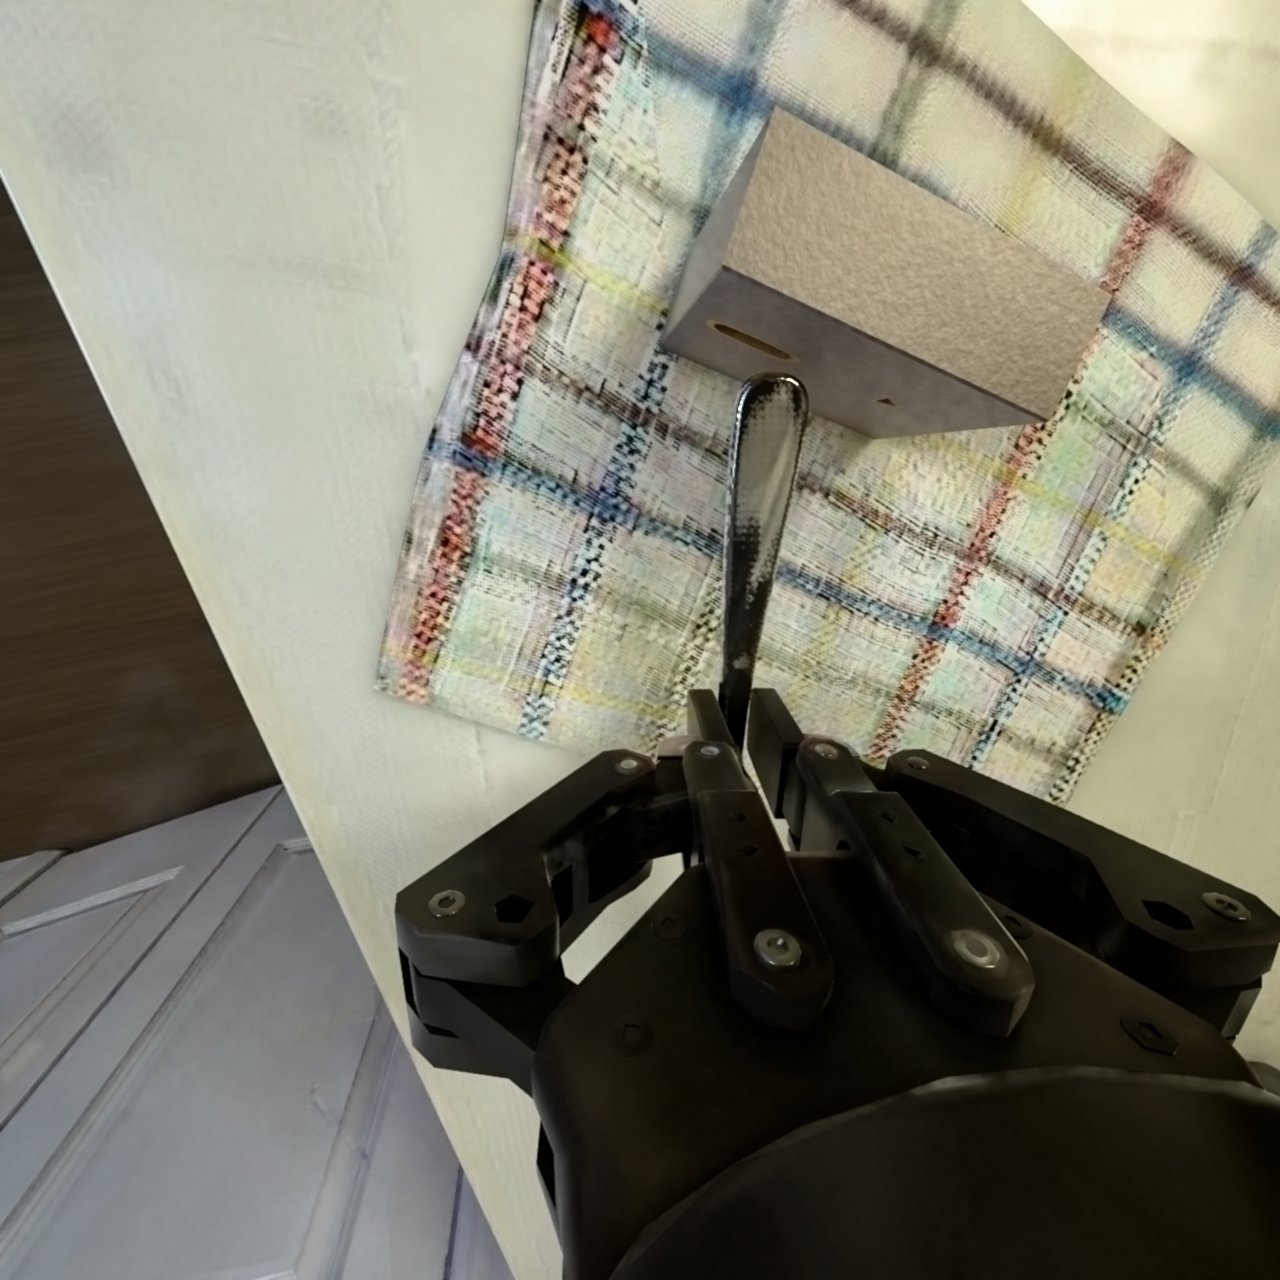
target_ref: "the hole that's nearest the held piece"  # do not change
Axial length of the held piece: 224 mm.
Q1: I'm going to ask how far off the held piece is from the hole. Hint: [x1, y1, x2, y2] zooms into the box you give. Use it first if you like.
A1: [570, 260, 1020, 710]
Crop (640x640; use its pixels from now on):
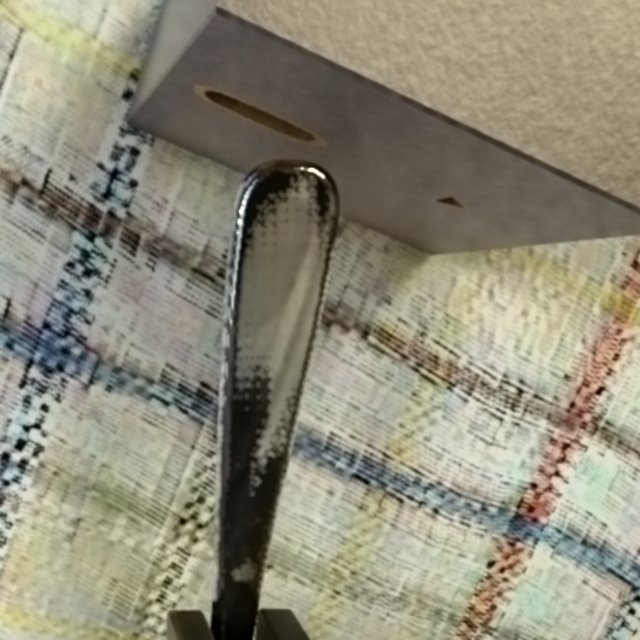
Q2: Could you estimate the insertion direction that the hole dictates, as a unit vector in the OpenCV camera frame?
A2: [0.33, -0.92, -0.24]
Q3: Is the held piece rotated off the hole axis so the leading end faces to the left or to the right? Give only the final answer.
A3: left
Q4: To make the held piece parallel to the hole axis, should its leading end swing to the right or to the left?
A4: right
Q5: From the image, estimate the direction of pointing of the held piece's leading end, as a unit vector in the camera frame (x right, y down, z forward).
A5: [0.06, -0.93, -0.37]
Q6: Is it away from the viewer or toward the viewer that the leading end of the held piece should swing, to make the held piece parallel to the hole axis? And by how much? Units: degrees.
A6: 9 degrees away
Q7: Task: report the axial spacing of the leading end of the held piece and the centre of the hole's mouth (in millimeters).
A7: 4.0
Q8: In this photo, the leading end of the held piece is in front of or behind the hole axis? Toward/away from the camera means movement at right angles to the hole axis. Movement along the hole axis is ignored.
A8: behind
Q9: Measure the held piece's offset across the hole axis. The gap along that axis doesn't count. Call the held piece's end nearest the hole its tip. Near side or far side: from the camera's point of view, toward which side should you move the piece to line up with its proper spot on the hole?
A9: Near side
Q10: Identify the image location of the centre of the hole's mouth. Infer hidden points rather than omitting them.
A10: x=260, y=116
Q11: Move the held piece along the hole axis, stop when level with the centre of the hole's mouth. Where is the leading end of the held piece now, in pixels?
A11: x=303, y=134
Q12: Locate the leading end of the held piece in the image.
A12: x=293, y=159
